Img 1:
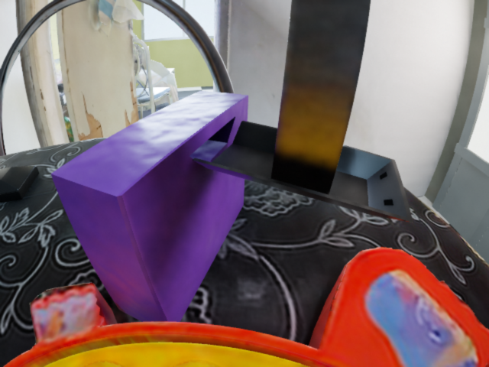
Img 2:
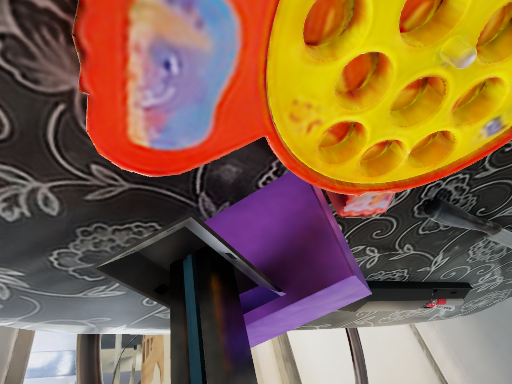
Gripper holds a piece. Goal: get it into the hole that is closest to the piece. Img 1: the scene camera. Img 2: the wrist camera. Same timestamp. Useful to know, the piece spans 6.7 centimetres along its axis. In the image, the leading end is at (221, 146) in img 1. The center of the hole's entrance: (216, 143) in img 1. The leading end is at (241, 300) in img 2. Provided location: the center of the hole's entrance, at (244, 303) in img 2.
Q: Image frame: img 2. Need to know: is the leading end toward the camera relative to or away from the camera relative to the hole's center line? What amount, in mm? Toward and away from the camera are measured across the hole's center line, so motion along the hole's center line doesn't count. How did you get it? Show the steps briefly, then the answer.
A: Img 2: leading end at (241, 300), hole at (244, 303)
Img 1: leading end at (221, 146), hole at (216, 143)
Let g be the gap along the axis, d the offset away from img 2's camera, and s the offset downward in img 2
s ≈ -0.5 mm
In img 2 it looks 2.1 mm out along the axis: 0.59 g + 0.81 d = 2.1
In img 1 it looks 1.9 mm out along the axis: 0.93 g + 0.35 d + 0.11 s = 1.9
Solving: g = 1.6 mm, d = 1.5 mm
Final answer: away, 1.5 mm

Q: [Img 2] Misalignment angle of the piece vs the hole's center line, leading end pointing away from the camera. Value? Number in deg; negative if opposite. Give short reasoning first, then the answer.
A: Leading end at (241, 300)
50 mm back along its center line: (171, 253)
If it were straight, that would be at (164, 262)
The difference has a component of 2.0 px toward the camera
At about 1.81 px/mm, that's 2.0 / 1.81 = 1.1 mm
Its back end leans asin(1.1 / 50) = 1° that way, so its leading end points away from the camera
Final answer: 1
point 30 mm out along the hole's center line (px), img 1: (297, 157)
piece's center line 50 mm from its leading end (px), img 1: (354, 181)
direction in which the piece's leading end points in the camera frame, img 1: [-0.93, -0.27, 0.27]
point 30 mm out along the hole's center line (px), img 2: (204, 284)
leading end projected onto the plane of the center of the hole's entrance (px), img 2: (242, 301)
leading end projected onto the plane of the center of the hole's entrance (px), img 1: (217, 145)
